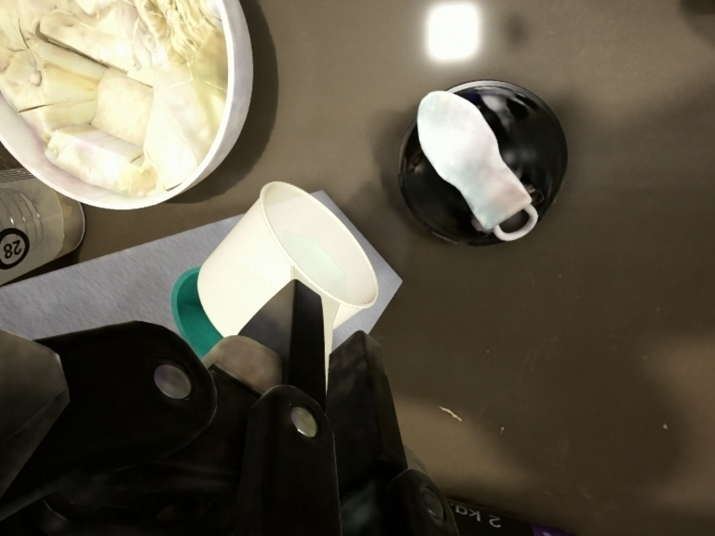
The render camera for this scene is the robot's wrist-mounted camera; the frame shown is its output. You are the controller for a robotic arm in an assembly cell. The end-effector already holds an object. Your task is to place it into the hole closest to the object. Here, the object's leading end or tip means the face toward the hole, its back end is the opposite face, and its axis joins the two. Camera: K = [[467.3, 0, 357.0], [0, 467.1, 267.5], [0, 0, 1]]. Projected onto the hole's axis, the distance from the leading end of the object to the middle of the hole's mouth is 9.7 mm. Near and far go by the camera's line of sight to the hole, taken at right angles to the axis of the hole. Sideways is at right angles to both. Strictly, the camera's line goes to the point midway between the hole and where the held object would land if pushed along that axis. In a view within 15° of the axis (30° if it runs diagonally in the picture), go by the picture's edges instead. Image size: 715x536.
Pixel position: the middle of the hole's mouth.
(237, 323)
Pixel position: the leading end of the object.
(251, 309)
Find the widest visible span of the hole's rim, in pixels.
134
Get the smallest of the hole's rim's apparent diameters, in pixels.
84
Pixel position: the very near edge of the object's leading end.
(220, 337)
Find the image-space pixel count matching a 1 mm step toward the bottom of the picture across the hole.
2.8
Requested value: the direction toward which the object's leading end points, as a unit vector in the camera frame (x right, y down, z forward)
[-0.71, 0.60, 0.37]
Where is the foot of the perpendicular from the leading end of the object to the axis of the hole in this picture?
(254, 307)
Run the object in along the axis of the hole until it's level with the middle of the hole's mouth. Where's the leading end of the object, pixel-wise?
(234, 324)
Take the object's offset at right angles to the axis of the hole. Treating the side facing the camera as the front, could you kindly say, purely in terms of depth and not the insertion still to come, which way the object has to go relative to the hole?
Toward the back
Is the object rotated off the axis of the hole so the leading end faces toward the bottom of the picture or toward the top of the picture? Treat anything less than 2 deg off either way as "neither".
neither
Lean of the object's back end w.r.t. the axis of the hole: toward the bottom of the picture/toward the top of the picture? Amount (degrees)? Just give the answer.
1 deg down
